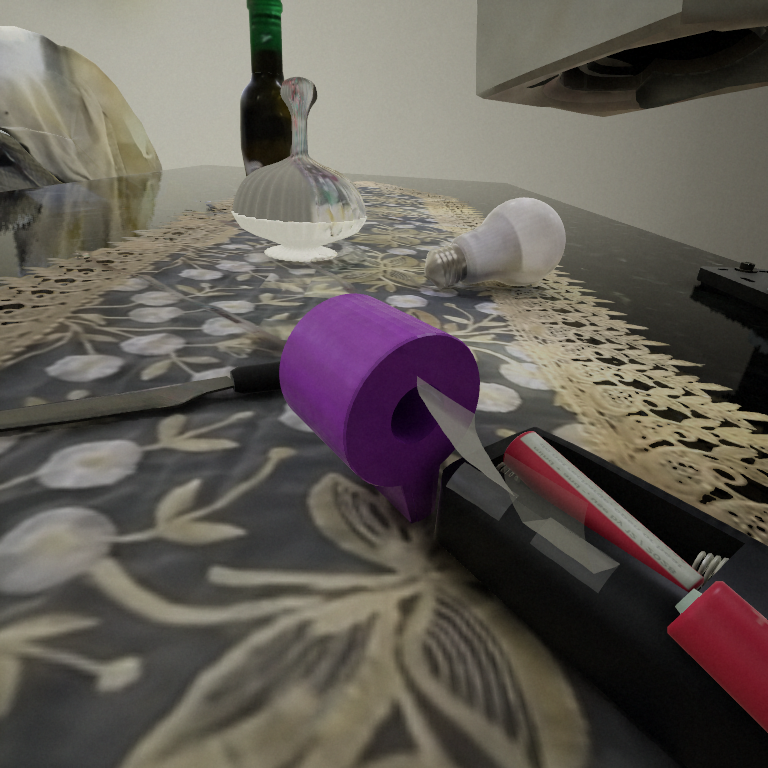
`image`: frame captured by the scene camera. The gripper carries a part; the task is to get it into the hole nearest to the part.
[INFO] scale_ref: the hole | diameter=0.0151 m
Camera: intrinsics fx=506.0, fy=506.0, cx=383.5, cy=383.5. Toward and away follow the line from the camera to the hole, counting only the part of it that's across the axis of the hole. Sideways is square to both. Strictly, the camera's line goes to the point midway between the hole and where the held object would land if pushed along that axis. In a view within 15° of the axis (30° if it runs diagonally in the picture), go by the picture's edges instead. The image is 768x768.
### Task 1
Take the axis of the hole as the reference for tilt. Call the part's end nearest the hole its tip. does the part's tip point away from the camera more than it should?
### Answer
no
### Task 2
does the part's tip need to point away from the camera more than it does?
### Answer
yes
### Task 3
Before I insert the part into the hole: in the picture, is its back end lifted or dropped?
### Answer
Dropped
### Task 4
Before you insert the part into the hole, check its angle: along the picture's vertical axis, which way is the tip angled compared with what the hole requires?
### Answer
Up
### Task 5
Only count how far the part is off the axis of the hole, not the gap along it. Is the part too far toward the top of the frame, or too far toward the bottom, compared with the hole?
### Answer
Too far toward the top
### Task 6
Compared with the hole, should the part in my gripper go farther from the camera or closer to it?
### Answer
It should go farther from the camera.
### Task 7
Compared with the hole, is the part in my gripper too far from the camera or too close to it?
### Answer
It's too close to the camera.
